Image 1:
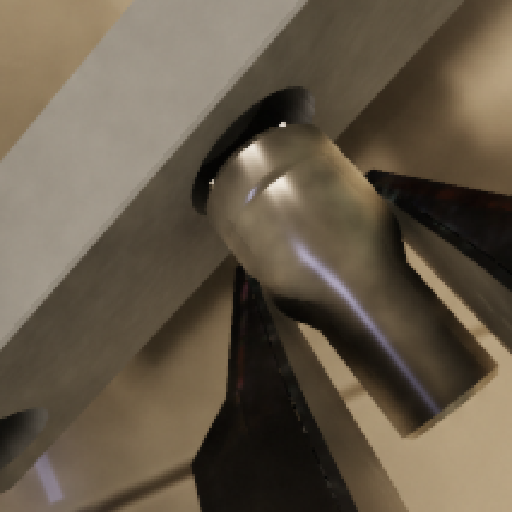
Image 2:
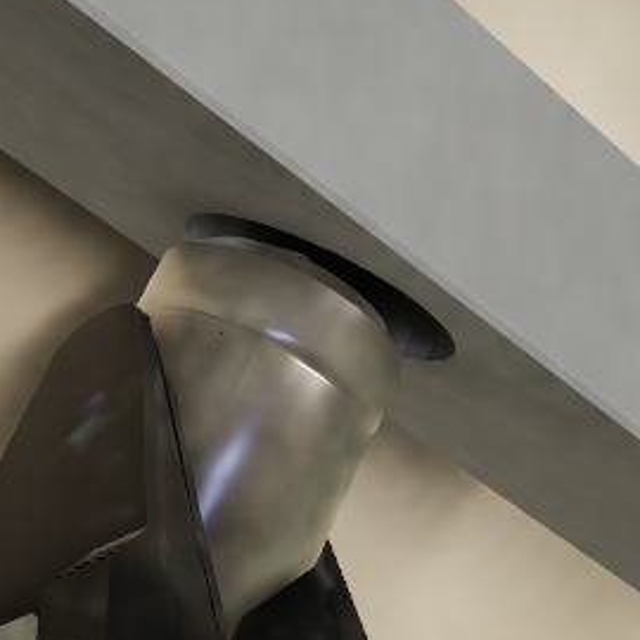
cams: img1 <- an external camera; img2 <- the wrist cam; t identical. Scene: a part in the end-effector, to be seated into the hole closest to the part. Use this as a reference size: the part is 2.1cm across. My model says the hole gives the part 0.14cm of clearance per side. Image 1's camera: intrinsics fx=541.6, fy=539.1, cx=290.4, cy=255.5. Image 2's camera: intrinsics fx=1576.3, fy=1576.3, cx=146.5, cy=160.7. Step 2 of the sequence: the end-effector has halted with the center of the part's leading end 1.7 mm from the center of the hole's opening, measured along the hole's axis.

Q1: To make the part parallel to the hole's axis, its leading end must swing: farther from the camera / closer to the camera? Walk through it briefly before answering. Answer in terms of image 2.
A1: If it were straight, the part would be seen about 76° from end-on
It's seen about 68° from end-on
Its back end leans 76 - 68 = 8° closer to the camera, so its leading end points farther from the camera
=> Closer
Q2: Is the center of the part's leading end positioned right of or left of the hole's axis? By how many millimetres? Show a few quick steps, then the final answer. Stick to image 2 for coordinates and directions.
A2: Leading end at (289, 298), hole at (317, 289)
Gap along the axis ≈ 1.7 mm
Pushed straight in, it lands at (298, 280)
Its miss has a component of 20.5 px left
Scale that way ≈ 12.48 px/mm
Offset = 20.5 / 12.48 = 1.6 mm
=> 1.6 mm left
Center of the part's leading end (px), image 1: (260, 170)
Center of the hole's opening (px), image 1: (256, 155)
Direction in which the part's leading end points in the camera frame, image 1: [-0.58, -0.74, 0.34]
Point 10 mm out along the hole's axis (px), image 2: (263, 399)
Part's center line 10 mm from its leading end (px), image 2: (236, 404)
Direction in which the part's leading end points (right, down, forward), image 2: [0.45, -0.79, 0.41]
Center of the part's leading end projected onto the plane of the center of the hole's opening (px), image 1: (252, 163)
